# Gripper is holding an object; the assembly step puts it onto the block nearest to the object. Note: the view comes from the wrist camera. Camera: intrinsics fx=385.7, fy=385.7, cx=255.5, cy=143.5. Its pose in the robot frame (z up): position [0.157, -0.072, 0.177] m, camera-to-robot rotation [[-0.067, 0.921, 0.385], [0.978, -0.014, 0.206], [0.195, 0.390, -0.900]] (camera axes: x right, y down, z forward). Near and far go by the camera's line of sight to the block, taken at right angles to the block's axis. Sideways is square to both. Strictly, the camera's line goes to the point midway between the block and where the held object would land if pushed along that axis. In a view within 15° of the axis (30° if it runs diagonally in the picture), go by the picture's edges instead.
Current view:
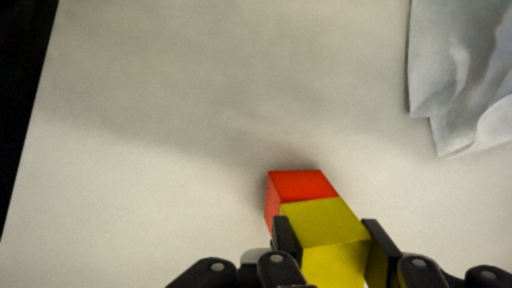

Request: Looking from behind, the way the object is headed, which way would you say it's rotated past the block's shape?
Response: Counterclockwise.
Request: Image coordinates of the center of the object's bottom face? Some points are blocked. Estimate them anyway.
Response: (308, 226)
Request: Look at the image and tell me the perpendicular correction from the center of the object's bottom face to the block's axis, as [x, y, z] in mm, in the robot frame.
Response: [2.1, 1.8, 0.0]
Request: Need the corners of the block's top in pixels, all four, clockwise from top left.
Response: (281, 200), (342, 197), (333, 248), (275, 252)
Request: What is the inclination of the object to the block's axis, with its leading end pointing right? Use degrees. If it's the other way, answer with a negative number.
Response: -1
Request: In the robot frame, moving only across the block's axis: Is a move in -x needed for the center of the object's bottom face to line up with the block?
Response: no
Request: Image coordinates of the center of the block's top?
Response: (308, 225)
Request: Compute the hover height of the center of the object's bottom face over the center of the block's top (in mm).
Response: 3.8
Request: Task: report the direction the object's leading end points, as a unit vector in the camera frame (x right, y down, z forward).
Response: [-0.24, -0.43, 0.87]
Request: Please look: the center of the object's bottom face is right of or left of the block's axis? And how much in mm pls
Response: 0.5 mm left
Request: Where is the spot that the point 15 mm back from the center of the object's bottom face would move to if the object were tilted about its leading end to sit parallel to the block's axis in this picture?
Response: (319, 247)
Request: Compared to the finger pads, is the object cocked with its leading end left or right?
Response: left
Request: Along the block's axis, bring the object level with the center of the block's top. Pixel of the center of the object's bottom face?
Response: (305, 222)
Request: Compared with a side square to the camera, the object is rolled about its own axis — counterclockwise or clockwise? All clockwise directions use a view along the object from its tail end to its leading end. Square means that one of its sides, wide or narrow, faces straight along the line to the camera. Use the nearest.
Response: clockwise
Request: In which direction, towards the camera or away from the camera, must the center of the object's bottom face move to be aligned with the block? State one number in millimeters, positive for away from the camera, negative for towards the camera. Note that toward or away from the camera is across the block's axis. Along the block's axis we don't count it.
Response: +2.7
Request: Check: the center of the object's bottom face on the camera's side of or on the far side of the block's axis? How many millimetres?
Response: 2.7 mm to the camera's side
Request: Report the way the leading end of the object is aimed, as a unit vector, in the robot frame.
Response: [-0.05, -0.05, -1.00]
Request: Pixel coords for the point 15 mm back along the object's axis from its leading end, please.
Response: (320, 248)
